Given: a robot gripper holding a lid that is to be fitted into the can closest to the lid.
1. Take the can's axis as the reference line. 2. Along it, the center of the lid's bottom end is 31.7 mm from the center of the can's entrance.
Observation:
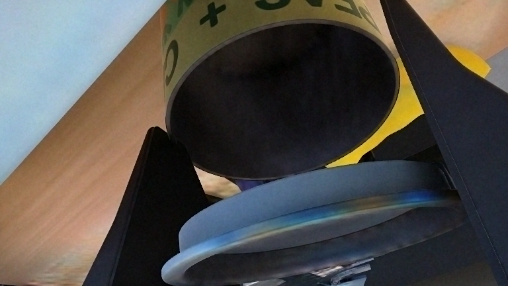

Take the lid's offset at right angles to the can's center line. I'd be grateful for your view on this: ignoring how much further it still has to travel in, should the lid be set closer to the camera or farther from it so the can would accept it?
farther
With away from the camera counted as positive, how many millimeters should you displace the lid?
3 mm
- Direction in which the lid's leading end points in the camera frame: [-0.19, -0.89, 0.41]
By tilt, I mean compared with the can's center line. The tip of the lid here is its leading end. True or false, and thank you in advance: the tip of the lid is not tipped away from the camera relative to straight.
True
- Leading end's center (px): (309, 214)
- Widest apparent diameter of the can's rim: 229 px
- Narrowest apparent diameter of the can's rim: 146 px
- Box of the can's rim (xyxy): [171, 25, 395, 178]
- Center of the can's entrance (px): (284, 117)
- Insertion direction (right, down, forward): [-0.17, -0.79, 0.59]
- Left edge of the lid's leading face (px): (186, 243)
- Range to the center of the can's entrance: 11.5 cm
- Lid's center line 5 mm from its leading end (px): (315, 236)
